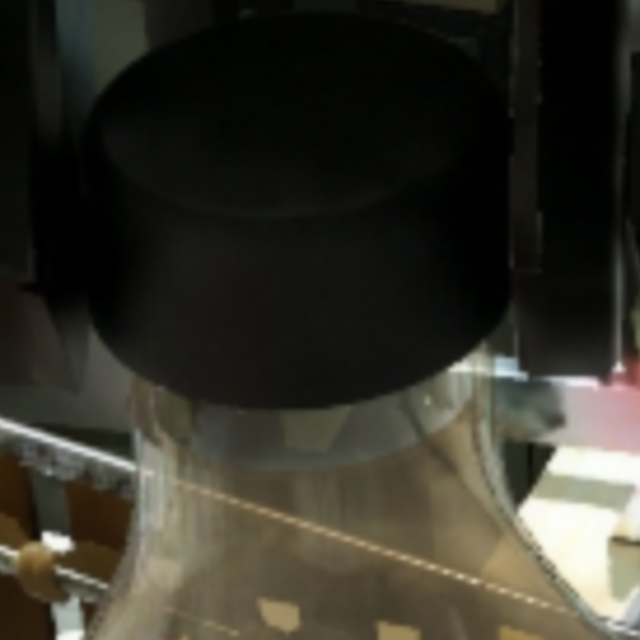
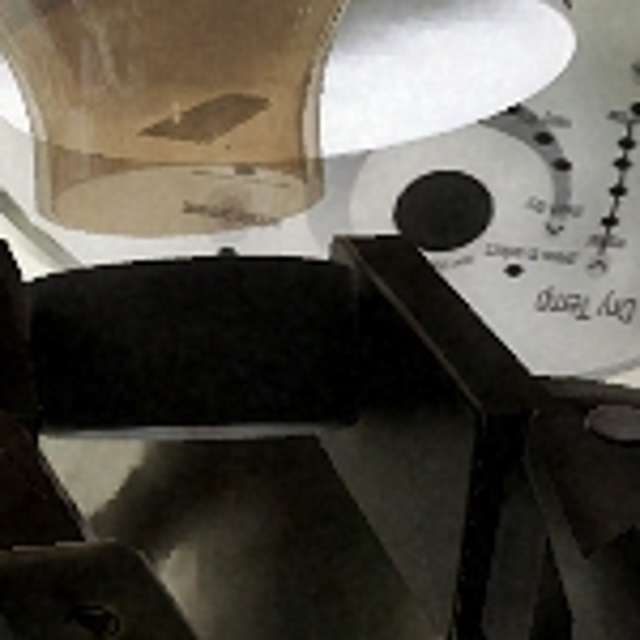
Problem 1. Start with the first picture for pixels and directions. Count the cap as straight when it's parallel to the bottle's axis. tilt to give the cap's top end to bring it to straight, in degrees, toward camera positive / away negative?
-5.4°
